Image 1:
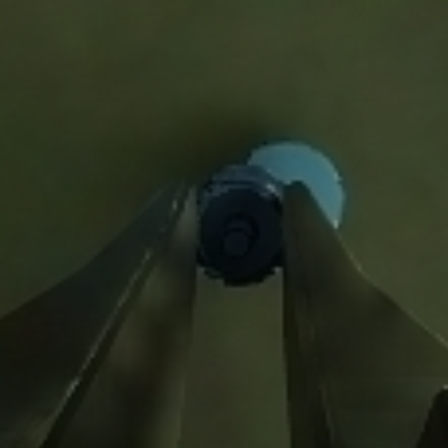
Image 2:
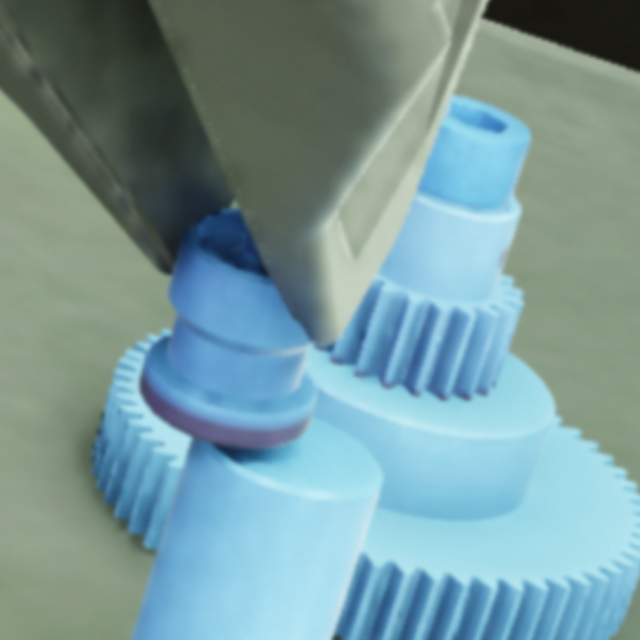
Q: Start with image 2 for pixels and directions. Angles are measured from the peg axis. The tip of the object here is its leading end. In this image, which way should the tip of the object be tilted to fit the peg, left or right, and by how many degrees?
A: Left, 2 degrees
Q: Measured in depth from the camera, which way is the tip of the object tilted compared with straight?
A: Away from the camera
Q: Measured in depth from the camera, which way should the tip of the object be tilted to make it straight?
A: Toward the camera
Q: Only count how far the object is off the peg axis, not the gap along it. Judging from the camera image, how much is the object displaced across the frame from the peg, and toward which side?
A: 6.2 mm toward the left
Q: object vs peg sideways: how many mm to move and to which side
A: 6.2 mm, right
